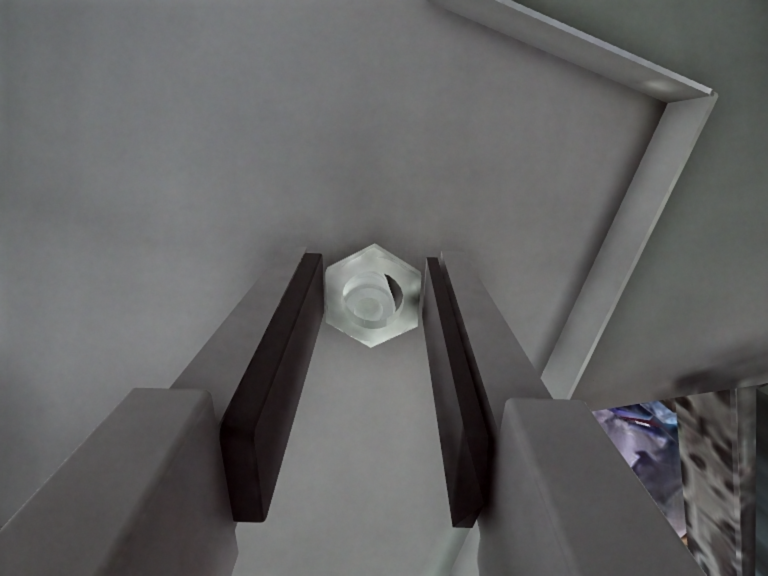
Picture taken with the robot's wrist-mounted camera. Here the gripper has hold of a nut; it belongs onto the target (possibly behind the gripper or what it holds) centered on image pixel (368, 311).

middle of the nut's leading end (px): (373, 293)
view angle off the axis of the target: 20°
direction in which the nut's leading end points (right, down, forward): [0.02, -0.35, 0.93]
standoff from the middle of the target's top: 3.1 mm
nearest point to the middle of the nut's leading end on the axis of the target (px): (369, 317)
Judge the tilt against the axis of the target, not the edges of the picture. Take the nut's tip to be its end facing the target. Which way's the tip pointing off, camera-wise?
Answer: Toward the camera.
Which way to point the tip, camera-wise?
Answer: Away from the camera.
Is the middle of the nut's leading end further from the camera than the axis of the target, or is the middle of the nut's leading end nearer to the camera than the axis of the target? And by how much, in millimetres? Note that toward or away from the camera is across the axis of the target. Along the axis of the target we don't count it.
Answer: 4.5 mm nearer
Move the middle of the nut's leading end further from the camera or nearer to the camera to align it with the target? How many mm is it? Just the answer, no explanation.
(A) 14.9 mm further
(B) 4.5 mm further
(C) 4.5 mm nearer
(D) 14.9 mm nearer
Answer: B
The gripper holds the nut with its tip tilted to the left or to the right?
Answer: The tip is tilted to the right.
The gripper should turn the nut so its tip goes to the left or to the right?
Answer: So the tip goes to the left.
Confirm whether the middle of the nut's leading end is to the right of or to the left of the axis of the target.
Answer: right
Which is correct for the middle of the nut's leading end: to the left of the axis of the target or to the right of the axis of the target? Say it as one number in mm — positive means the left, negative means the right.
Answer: -1.5
